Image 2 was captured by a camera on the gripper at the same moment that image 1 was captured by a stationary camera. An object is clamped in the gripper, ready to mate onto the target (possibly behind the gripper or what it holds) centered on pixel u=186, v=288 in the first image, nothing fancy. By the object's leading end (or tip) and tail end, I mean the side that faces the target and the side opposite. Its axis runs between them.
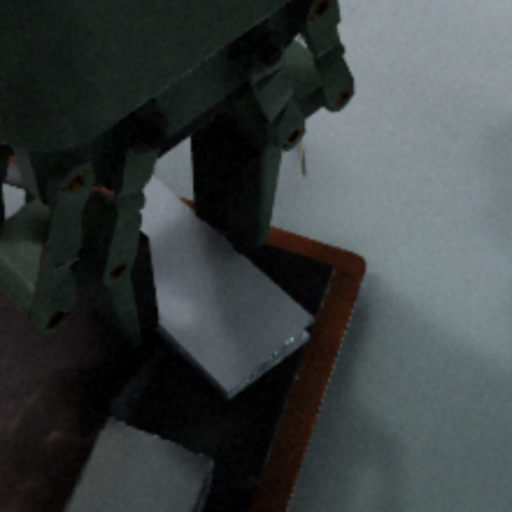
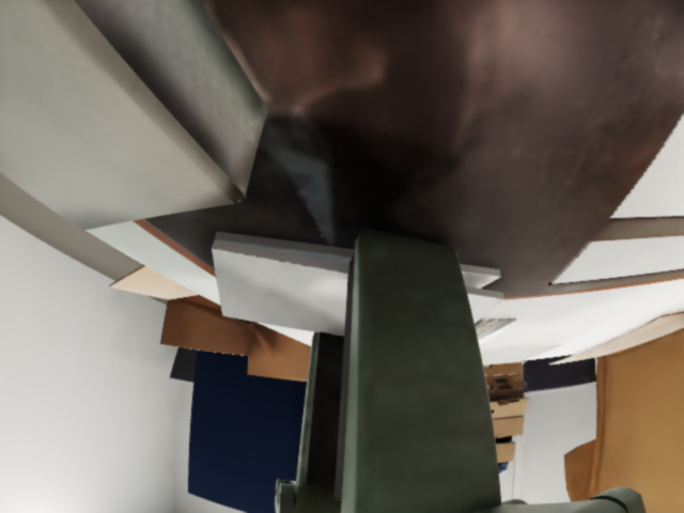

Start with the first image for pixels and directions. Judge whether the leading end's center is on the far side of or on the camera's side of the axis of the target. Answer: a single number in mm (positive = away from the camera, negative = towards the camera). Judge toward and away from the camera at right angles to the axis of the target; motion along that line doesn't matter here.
-0.6
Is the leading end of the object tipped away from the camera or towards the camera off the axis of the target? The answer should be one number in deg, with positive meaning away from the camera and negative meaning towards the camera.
12
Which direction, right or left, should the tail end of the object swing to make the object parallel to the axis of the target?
right
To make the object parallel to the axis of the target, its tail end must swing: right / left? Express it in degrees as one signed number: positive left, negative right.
-6
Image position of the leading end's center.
(186, 277)
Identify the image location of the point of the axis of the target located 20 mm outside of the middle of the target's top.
(191, 245)
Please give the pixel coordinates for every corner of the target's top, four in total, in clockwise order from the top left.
(68, 245), (150, 199), (312, 334), (229, 396)
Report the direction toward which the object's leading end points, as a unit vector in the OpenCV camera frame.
[0.07, 0.59, 0.81]
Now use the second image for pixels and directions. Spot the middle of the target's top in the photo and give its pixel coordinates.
(356, 284)
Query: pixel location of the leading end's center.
(355, 304)
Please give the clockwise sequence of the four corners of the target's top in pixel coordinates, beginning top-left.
(212, 239), (502, 277), (441, 309), (228, 287)
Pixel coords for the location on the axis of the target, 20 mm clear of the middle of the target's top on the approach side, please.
(354, 355)
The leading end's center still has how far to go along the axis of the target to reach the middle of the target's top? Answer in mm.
6.1 mm
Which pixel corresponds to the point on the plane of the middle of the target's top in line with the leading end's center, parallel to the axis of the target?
(355, 283)
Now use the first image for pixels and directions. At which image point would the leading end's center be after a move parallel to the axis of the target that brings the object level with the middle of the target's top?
(185, 290)
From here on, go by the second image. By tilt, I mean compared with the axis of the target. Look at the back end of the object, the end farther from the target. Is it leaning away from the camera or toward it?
Toward it
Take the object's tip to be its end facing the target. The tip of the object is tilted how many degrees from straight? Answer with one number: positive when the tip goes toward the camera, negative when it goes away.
-13°
